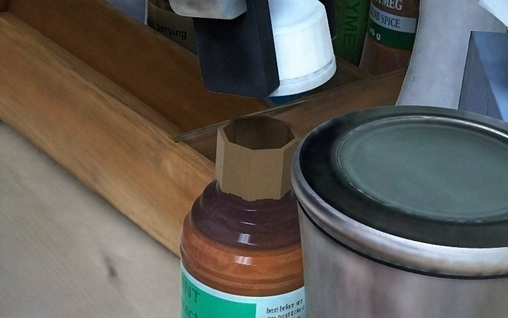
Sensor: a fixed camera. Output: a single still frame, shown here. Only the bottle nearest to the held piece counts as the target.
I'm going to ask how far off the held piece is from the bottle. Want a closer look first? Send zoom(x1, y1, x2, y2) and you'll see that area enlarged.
zoom(180, 0, 410, 230)
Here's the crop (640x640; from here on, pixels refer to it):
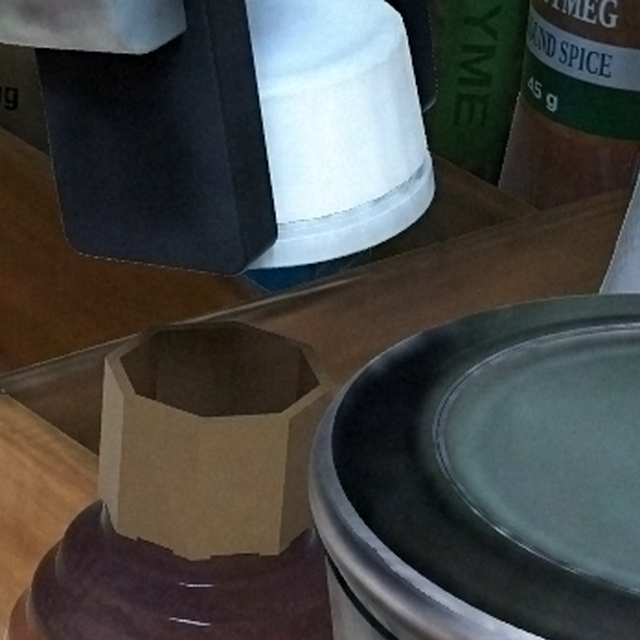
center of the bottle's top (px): (219, 371)
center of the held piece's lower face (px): (290, 204)
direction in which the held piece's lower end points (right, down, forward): [0.13, 0.87, 0.47]
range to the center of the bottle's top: 40.2 cm
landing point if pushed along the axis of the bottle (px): (276, 387)
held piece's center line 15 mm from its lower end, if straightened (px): (301, 69)

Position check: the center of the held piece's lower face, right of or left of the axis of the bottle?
right

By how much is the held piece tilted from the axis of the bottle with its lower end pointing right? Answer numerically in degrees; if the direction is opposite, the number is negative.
+11

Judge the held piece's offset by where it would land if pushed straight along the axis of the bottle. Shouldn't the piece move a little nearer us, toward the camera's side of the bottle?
No
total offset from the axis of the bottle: 6.7 mm
